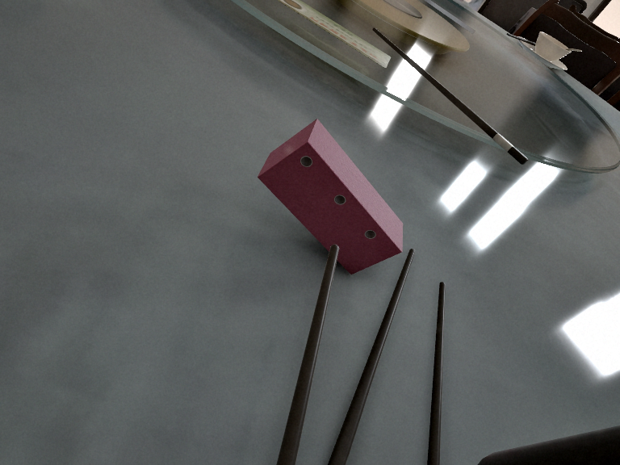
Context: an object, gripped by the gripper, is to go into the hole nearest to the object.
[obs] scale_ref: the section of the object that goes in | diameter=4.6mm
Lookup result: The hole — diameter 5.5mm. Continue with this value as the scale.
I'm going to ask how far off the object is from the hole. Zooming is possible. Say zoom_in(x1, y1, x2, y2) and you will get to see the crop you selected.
zoom_in(250, 150, 410, 310)
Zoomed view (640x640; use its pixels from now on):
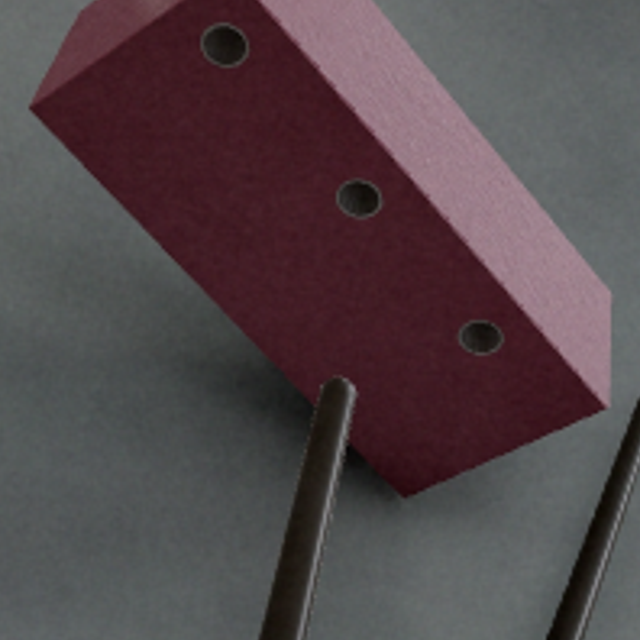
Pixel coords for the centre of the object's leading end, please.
x=339, y=385
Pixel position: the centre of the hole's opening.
x=359, y=199
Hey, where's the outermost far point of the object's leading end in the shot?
x=336, y=398
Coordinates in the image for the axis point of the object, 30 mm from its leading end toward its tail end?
x=296, y=577
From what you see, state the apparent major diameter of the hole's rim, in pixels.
40 px
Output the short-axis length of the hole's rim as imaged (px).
33 px
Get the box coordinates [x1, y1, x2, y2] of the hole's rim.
[339, 182, 379, 215]
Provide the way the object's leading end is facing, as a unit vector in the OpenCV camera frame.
[0.20, -0.67, 0.71]
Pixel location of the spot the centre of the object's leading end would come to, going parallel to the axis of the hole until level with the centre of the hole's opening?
x=374, y=222
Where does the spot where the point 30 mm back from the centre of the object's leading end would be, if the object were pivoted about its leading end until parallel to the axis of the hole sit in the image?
x=301, y=566
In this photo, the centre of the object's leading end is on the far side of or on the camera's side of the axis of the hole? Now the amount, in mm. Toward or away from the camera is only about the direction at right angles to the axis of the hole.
far side, 3.4 mm
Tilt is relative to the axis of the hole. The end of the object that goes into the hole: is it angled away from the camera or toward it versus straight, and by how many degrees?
Toward the camera, 4°
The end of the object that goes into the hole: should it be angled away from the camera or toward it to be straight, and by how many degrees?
Away from the camera, 4°
